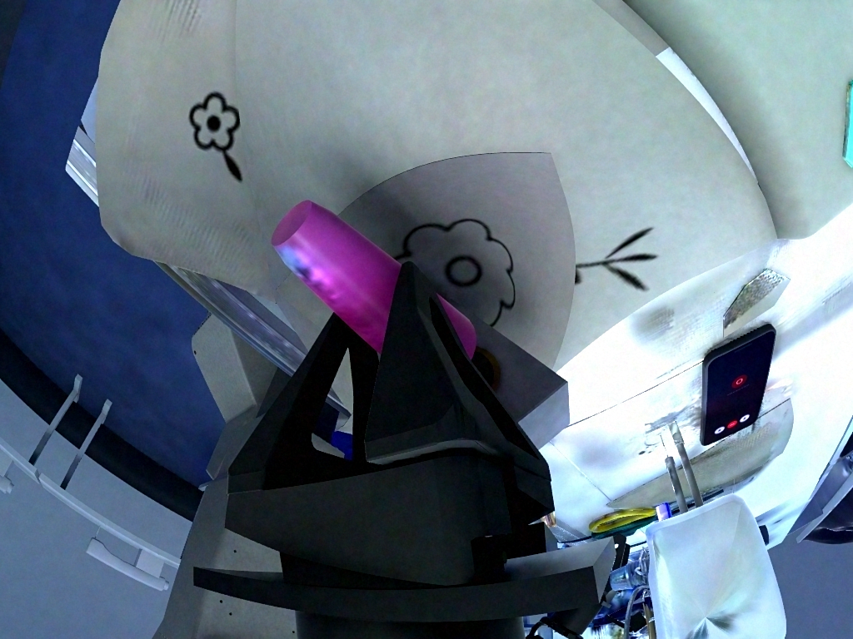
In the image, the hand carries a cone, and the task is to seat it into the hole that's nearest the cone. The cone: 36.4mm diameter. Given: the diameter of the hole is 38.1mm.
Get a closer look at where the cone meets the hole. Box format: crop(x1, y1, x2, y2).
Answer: crop(180, 30, 600, 450)
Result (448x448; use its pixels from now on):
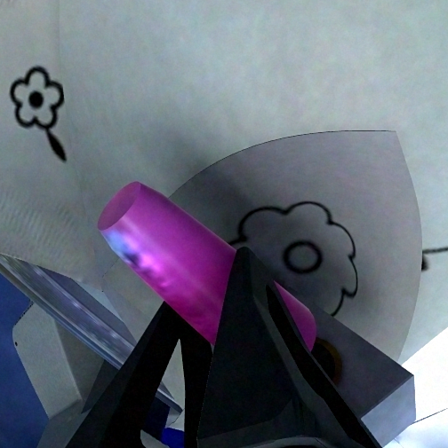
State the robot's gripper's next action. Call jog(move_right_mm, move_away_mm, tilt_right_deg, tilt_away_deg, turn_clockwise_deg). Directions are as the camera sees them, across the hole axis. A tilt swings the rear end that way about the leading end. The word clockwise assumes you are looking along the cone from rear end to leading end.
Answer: jog(0.9, -3.0, 17, 12, 0)
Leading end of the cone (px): (275, 339)
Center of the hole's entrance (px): (291, 372)
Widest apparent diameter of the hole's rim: 90 px
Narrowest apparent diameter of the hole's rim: 64 px
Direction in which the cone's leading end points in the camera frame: [0.52, 0.48, 0.70]
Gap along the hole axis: 18.0 mm
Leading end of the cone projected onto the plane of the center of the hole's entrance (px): (287, 368)
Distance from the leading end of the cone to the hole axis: 3.1 mm
